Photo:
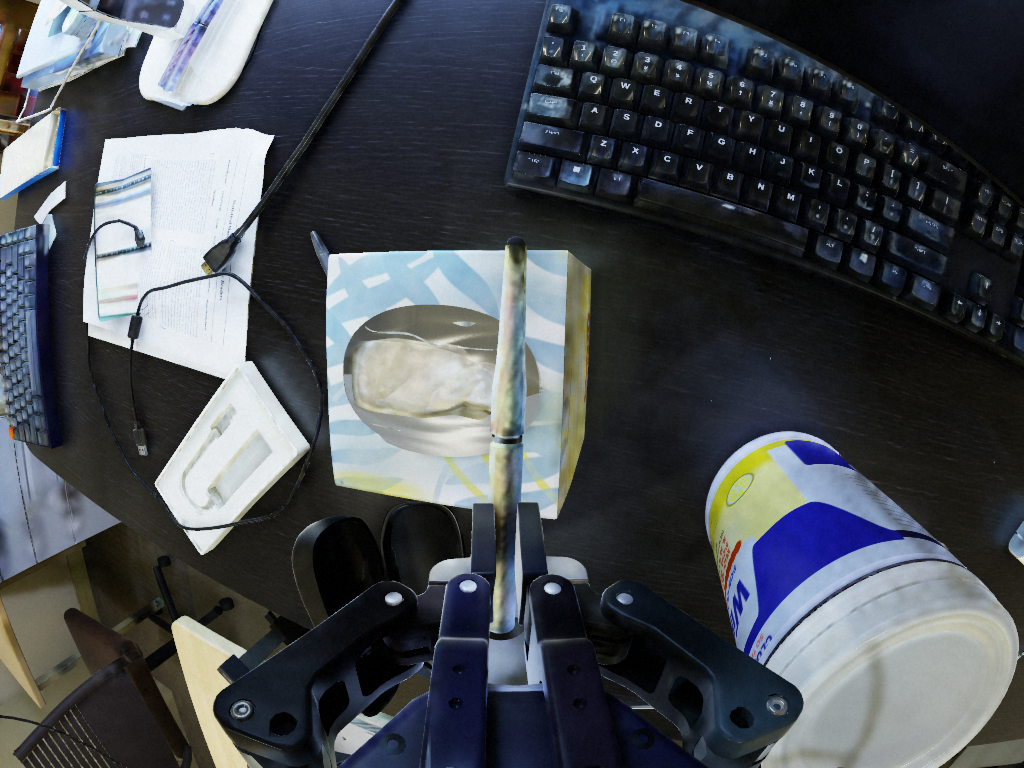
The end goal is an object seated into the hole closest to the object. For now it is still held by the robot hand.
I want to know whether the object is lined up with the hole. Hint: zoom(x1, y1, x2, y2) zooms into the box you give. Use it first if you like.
zoom(450, 550, 580, 680)
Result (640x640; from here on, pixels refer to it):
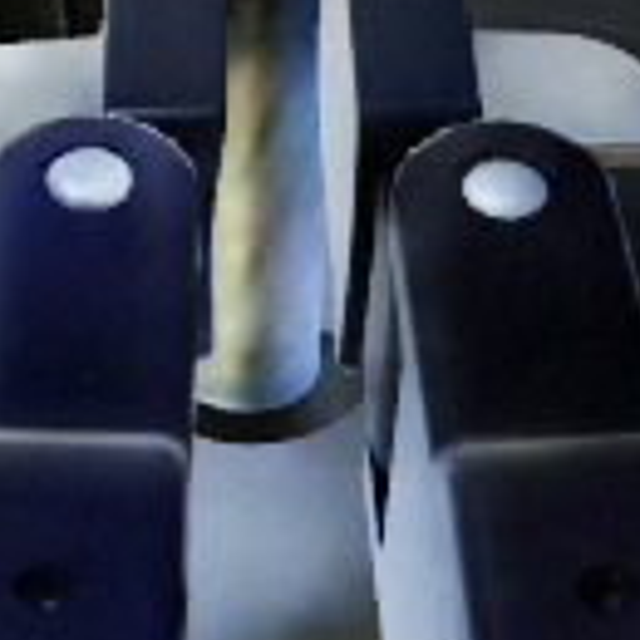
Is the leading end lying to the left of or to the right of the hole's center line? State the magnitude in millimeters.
Left, 2 mm
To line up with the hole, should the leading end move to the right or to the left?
Right
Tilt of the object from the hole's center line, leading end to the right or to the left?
Left
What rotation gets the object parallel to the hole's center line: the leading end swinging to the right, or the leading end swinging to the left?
Right
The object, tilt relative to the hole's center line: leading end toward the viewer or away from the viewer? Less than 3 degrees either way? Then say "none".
none
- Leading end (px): [244, 378]
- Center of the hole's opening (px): [267, 383]
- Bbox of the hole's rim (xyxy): [164, 326, 370, 445]
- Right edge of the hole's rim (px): [370, 366]
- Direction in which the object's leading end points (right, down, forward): [-0.04, 0.99, 0.14]
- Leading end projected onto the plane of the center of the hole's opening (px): [246, 389]
